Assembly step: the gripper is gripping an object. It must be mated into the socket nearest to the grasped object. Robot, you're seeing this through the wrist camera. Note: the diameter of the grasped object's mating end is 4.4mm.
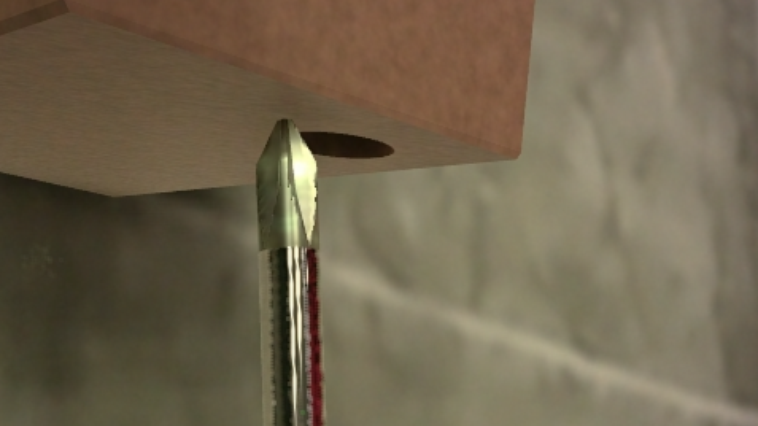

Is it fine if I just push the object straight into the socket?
No. Tilt the object's tail end 8° left and 3° away from the camera, pivoting on its leading end. Shift the object 4.2 mm right and 12.2 mm away from the camera. Then guide it straight in.

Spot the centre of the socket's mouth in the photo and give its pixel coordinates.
(335, 145)

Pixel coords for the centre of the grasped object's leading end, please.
(284, 120)

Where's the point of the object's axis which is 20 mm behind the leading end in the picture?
(294, 396)

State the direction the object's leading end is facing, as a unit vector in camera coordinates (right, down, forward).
[-0.03, -0.99, 0.16]

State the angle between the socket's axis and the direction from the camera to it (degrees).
78°

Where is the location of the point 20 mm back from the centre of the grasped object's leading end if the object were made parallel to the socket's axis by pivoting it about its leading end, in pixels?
(253, 395)

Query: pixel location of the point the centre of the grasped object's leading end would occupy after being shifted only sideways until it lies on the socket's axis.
(334, 158)

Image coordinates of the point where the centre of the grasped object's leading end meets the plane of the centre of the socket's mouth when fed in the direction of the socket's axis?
(286, 105)
